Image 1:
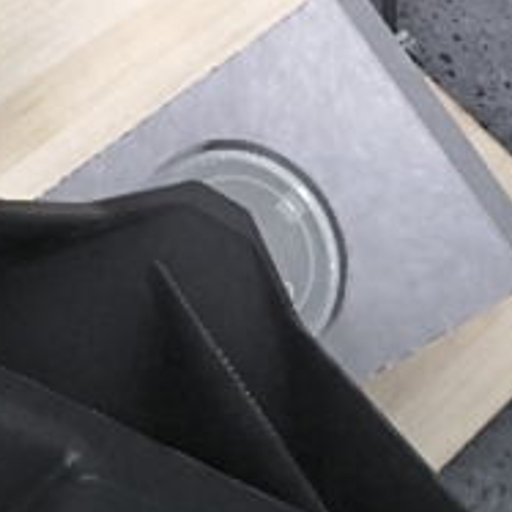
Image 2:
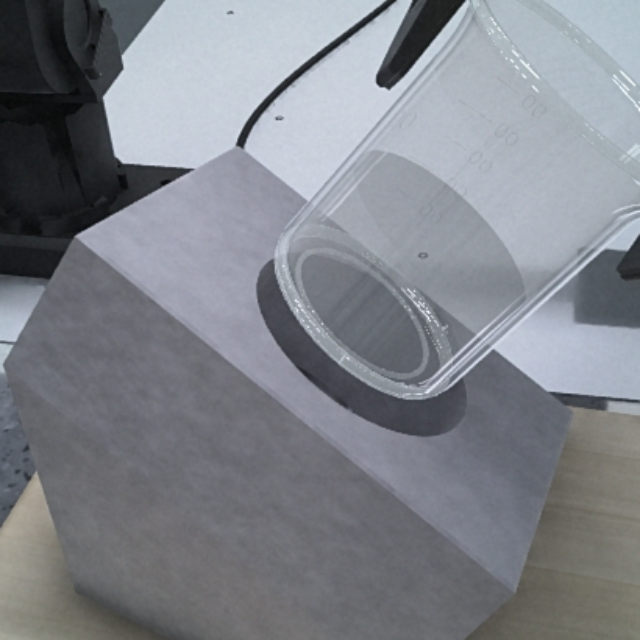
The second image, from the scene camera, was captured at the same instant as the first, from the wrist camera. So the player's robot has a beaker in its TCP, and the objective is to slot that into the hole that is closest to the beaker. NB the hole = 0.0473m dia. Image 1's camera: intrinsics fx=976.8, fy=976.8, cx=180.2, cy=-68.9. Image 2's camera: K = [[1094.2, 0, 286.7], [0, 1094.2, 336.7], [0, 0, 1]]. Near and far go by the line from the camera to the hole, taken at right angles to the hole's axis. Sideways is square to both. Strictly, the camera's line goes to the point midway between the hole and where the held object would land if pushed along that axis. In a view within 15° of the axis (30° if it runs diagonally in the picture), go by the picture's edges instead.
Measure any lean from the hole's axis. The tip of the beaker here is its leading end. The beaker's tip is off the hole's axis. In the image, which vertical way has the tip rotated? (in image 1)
Up
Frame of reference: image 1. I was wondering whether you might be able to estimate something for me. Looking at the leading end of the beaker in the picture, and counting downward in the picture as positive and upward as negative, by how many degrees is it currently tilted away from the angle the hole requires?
-3°
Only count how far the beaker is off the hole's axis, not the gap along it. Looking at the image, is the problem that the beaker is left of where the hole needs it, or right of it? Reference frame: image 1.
It's right of it.
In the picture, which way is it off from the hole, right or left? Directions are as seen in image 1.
right
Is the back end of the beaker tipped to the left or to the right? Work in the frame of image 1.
left
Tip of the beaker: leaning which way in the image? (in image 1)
Right
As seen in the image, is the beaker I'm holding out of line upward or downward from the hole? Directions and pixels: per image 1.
upward
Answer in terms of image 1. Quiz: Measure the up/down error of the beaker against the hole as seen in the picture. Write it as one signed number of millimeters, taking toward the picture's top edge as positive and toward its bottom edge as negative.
+2 mm
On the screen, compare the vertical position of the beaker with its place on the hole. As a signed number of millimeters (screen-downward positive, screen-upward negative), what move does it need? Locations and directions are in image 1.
+2 mm
